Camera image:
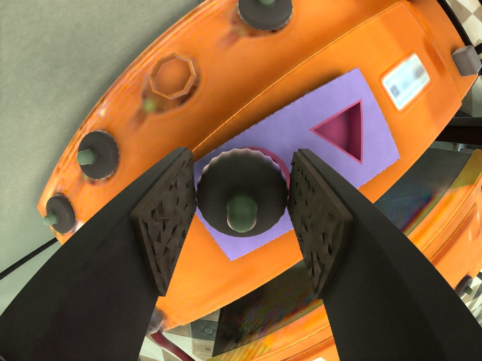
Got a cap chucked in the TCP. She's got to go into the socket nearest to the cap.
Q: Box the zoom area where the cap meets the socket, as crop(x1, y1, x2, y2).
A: crop(180, 100, 330, 250)
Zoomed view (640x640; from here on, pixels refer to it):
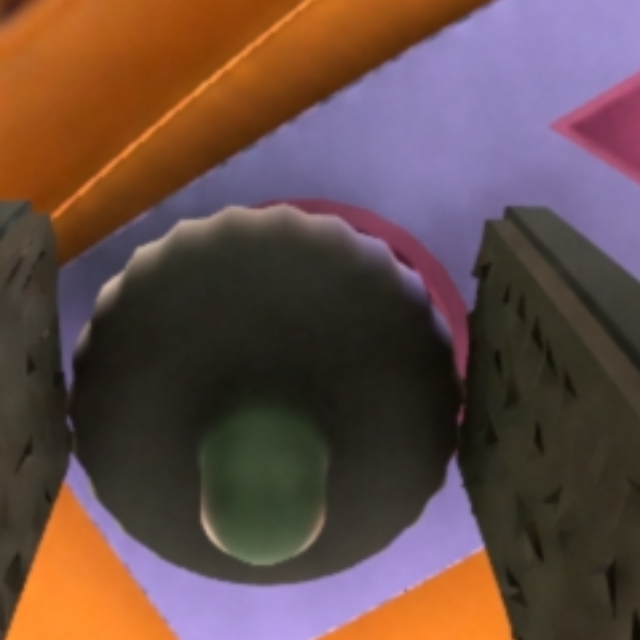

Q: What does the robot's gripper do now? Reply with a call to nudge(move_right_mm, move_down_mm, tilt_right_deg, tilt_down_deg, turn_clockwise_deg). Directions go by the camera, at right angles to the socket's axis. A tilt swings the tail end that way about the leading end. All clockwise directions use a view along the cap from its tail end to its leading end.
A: nudge(3.7, 4.9, -1, -11, 0)
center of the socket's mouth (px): [302, 377]
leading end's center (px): [265, 384]
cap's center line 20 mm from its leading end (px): [263, 498]
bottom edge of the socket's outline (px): [300, 524]
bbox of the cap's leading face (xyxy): [79, 201, 452, 538]
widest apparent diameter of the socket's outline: 314 px
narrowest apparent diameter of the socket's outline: 304 px
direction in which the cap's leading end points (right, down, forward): [0.02, -0.39, 0.92]

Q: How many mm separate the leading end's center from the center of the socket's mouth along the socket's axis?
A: Unclear when looking along the axis: probably 21 to 33 mm. A look from the side would settle it.
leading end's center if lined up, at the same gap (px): [303, 433]
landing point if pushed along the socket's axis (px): [272, 337]
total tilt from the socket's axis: 11°
